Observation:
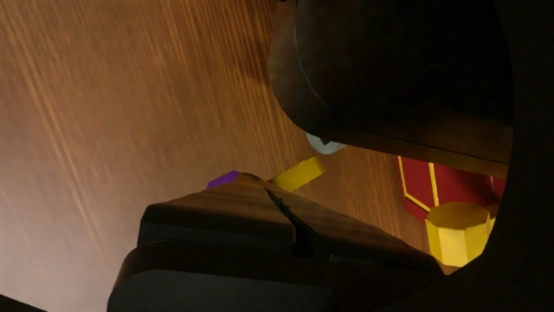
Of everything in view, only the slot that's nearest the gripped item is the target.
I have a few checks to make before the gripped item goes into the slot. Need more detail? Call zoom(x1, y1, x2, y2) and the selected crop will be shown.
zoom(250, 100, 370, 220)
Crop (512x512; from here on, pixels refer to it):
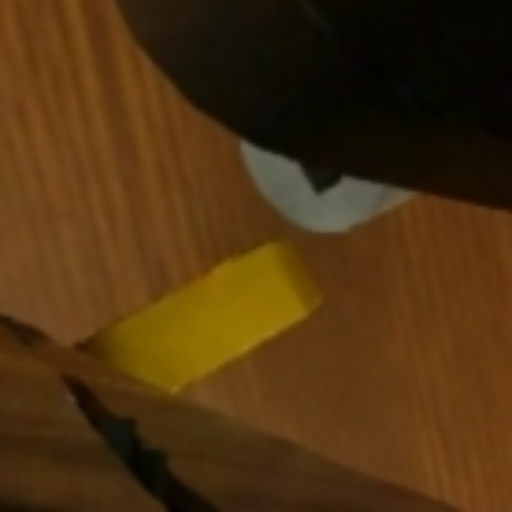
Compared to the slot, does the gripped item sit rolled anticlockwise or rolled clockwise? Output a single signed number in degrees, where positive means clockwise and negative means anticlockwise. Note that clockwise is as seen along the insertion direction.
-1
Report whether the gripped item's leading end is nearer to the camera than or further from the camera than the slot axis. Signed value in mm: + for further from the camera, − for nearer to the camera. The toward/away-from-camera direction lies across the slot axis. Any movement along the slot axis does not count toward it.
7.5
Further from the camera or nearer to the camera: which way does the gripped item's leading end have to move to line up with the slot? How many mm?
nearer, 7.5 mm
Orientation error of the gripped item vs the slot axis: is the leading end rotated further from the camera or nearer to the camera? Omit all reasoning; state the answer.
nearer
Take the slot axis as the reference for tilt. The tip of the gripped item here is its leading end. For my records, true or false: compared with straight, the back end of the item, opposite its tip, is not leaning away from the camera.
False
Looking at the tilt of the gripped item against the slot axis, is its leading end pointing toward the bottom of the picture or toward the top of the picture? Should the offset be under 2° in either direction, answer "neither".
neither
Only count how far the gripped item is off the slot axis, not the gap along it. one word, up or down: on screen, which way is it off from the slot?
down
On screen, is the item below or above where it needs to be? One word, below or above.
below
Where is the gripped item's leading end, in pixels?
(303, 268)
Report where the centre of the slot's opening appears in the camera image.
(306, 145)
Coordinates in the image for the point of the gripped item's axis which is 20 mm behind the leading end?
(135, 362)
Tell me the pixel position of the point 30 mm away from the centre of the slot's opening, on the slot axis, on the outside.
(60, 260)
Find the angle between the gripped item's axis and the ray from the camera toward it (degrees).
59°
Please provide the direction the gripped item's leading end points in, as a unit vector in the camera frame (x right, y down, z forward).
[0.80, -0.41, 0.44]
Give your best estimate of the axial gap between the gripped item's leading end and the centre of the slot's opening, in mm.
0.5 mm
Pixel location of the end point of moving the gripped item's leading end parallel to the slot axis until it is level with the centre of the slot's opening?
(306, 267)
